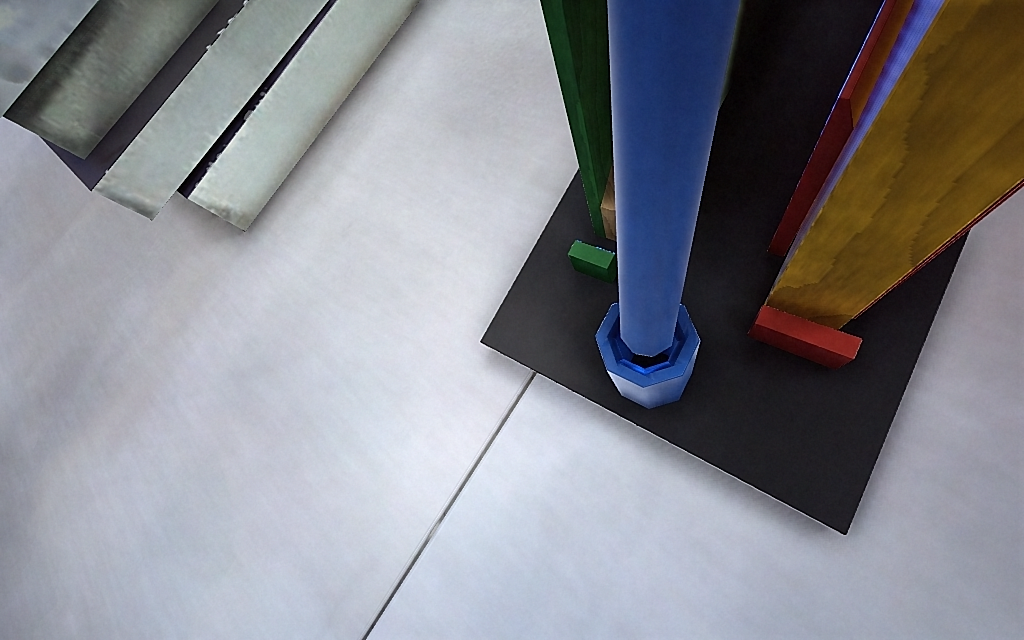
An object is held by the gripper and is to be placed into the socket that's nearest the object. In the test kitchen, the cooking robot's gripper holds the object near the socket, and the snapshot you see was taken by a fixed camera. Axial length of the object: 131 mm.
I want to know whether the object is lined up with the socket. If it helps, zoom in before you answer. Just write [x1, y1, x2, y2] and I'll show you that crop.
[560, 260, 720, 420]
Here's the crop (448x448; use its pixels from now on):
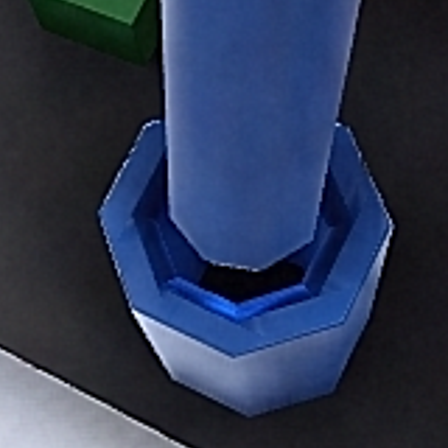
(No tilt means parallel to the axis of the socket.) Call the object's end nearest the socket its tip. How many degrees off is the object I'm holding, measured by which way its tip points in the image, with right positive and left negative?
-5°
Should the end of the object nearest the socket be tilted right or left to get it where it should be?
right
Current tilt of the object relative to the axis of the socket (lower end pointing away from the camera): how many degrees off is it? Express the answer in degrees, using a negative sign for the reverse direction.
-10
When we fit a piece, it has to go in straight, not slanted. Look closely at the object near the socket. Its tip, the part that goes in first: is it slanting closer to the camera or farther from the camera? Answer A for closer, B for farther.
A
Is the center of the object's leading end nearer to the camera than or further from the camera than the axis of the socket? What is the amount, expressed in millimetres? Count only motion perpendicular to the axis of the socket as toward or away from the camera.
nearer, 0.8 mm
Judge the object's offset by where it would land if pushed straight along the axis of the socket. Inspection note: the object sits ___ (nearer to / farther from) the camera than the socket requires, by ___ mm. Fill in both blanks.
Nearer to, 0.8 mm
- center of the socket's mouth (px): [239, 217]
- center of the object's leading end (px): [242, 223]
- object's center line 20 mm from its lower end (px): [255, 58]
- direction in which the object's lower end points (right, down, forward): [0.24, 0.48, 0.84]
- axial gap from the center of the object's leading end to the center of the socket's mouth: 1.0 mm
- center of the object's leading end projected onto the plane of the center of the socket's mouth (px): [243, 227]
